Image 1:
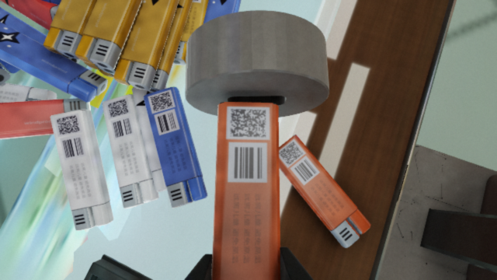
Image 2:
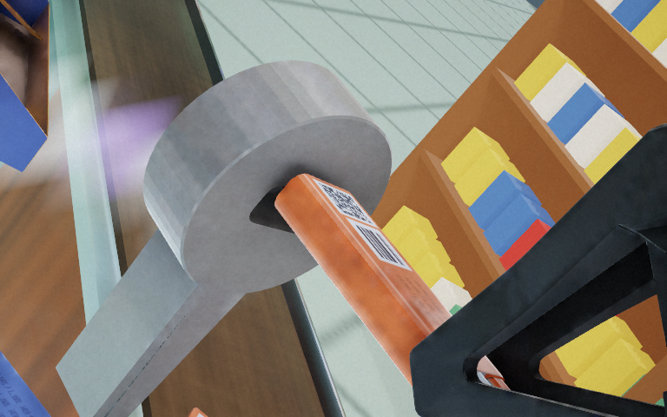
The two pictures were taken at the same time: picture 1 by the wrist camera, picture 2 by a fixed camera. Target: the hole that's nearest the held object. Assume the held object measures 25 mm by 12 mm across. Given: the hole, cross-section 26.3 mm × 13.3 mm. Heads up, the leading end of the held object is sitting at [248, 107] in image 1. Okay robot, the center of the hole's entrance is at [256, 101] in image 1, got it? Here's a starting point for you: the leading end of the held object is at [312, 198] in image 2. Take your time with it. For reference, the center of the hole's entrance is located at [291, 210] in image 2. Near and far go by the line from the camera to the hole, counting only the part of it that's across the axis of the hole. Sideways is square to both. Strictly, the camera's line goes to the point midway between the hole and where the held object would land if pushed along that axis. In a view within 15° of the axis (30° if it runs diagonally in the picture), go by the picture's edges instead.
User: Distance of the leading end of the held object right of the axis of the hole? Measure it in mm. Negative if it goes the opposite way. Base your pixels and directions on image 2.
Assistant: 6.4
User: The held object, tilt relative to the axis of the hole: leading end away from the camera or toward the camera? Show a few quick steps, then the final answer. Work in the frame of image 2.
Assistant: Leading end at [312, 198]
30 mm back along its center line: [376, 278]
If it were straight, that would be at [374, 282]
The difference has a component of 2.3 px toward the camera
At about 1.95 px/mm, that's 2.3 / 1.95 = 1.2 mm
Its tail end leans asin(1.2 / 30) = 2° that way, so its leading end points away from the camera
=> away
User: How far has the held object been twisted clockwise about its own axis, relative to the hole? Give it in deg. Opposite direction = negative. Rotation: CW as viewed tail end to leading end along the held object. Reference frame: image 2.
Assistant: 3
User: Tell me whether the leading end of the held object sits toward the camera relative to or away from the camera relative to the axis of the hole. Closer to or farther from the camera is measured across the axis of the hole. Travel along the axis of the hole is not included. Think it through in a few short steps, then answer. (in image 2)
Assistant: Image 2: leading end at [312, 198], hole at [291, 210]
Image 1: leading end at [248, 107], hole at [256, 101]
Let g be the gap along the axis, d the offset away from image 2's camera, and s the offset to the right in image 2
s ≈ 6.4 mm
In image 2 it looks 0.7 mm out along the axis: 0.83 g + 0.55 d - 0.01 s = 0.7
In image 1 it looks -3.7 mm across the axis (right is positive): 0.91 d + 0.41 s = -3.7
Solving: g = 5.5 mm, d = -6.9 mm
=> toward
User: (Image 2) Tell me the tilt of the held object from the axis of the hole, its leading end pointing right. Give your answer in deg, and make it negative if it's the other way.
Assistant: -2
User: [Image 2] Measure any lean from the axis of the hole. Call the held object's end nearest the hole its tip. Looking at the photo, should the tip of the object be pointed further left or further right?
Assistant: It should be pointed further right.
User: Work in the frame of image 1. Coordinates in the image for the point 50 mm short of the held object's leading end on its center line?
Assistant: [246, 231]
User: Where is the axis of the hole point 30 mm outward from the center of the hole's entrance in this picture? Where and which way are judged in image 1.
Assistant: [258, 167]
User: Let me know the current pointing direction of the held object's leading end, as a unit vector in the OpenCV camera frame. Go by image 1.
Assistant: [0.01, -0.97, 0.23]
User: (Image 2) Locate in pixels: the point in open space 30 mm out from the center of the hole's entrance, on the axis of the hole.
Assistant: [349, 292]
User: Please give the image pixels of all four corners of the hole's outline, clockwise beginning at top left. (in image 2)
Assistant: [275, 182], [336, 202], [306, 236], [243, 220]
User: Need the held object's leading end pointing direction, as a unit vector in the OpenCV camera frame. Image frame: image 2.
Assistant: [-0.52, -0.64, 0.57]
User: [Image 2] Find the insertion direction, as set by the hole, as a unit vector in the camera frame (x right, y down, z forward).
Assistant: [-0.51, -0.68, 0.53]
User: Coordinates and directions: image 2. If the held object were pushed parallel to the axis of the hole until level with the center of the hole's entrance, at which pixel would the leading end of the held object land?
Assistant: [302, 184]
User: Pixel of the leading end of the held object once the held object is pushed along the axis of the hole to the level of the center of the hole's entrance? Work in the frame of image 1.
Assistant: [248, 94]
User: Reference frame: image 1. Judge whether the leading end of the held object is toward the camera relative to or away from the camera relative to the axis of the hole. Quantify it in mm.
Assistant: toward, 8.6 mm
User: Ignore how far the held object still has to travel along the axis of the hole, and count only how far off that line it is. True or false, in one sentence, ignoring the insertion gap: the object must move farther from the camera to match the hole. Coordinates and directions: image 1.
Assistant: True, it must move farther from the camera.
